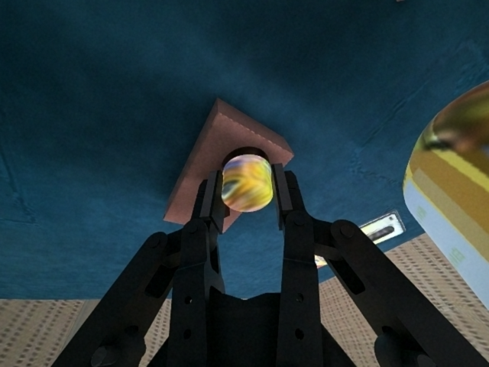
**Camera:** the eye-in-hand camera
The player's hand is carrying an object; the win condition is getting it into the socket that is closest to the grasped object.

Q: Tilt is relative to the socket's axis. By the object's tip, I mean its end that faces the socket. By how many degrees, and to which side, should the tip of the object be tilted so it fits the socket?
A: 8° to the left
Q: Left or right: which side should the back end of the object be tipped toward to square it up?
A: Right
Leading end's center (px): (247, 173)
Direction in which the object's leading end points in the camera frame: [-0.01, -0.75, 0.67]
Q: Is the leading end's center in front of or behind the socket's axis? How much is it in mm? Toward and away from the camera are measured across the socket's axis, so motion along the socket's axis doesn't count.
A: Behind, 0.2 mm
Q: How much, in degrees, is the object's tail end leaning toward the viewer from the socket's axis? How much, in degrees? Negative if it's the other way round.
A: -4
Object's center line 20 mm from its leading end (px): (247, 194)
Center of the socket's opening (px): (245, 167)
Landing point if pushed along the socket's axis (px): (245, 167)
